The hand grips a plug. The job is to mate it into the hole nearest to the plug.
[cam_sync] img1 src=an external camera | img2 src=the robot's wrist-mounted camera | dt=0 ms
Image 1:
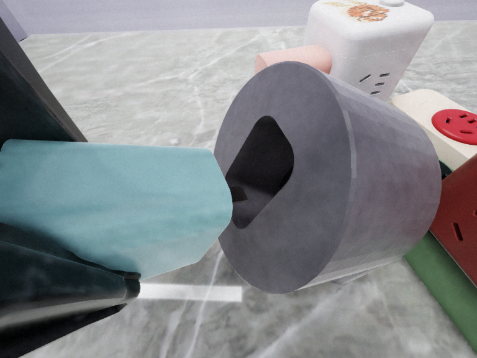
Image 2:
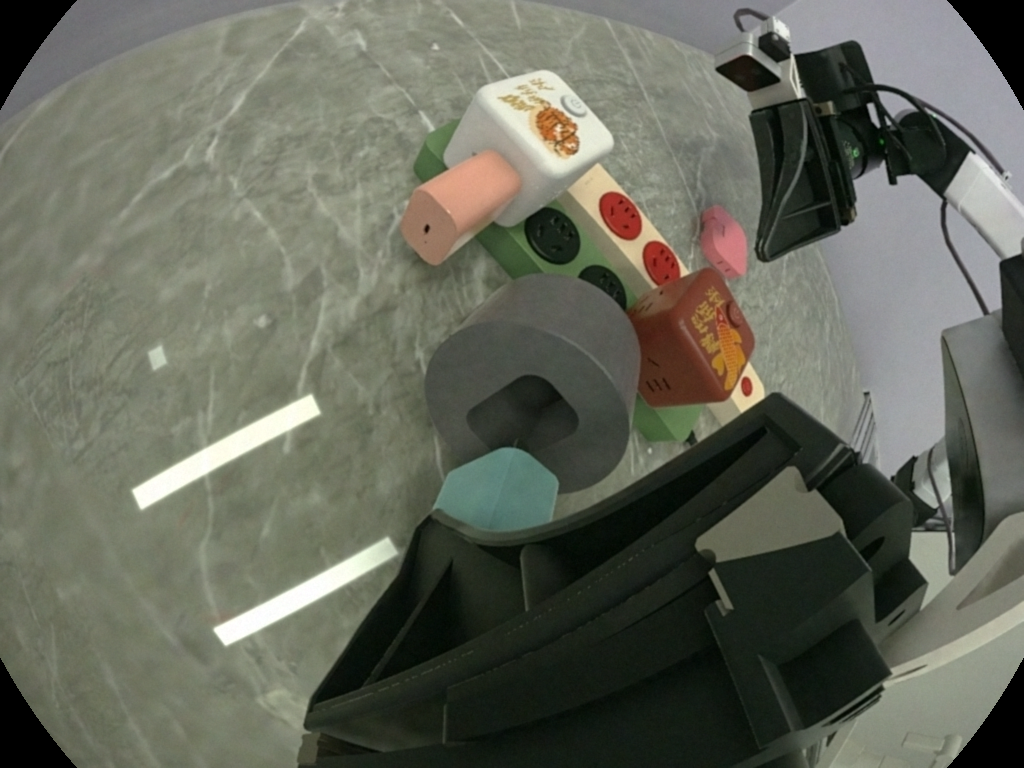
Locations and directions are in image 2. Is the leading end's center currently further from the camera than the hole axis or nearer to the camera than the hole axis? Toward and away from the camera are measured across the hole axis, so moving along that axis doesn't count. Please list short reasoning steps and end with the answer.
Image 2: leading end at (511, 447), hole at (519, 421)
Image 1: leading end at (238, 203), hole at (250, 175)
Let g be the gap along the axis, d the offset away from image 2's camera, and s the offset to the right in image 2
s ≈ 1.9 mm
In image 2 it looks 10.2 mm out along the axis: 0.69 g + 0.72 d - 0.01 s = 10.2
In image 1 it looks 10.9 mm across the axis (down is positive): 0.94 d + 0.35 s = 10.9
Solving: g = 3.4 mm, d = 10.9 mm
So: further
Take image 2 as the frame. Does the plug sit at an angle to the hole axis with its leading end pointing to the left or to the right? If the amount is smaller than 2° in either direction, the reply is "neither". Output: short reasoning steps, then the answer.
Leading end at (511, 447)
30 mm back along its center line: (490, 512)
If it were straight, that would be at (481, 505)
The difference has a component of 11.2 px to the right
At about 2.96 px/mm, that's 11.2 / 2.96 = 3.8 mm
Its rear end leans asin(3.8 / 30) = 7° that way, so its leading end points to the left
So: left
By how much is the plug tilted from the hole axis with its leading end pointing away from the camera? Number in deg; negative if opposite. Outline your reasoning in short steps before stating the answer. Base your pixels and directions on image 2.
If it were straight, the plug would be seen about 47° from end-on
It's seen about 52° from end-on
Its rear end leans 52 - 47 = 5° further from the camera, so its leading end points nearer to the camera
So: -5
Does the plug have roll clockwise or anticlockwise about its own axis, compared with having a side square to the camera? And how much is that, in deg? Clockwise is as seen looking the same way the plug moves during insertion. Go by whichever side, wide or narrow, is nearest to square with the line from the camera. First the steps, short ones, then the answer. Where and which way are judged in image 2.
Across its leading end, its midline runs from (505, 442) to (517, 452)
Square to the camera, that would run from (503, 445) to (519, 450)
So it's rolled about 33° clockwise
So: 33° clockwise
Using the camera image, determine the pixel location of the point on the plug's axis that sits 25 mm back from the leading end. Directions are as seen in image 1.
(174, 212)
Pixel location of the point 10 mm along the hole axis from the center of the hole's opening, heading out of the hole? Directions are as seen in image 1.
(227, 174)
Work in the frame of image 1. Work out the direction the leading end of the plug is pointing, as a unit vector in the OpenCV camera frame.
[0.82, -0.06, 0.57]
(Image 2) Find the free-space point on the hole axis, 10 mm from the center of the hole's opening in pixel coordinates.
(510, 438)
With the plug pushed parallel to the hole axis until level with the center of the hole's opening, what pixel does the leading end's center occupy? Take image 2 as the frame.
(514, 442)
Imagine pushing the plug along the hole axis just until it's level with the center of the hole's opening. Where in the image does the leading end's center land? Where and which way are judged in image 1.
(245, 203)
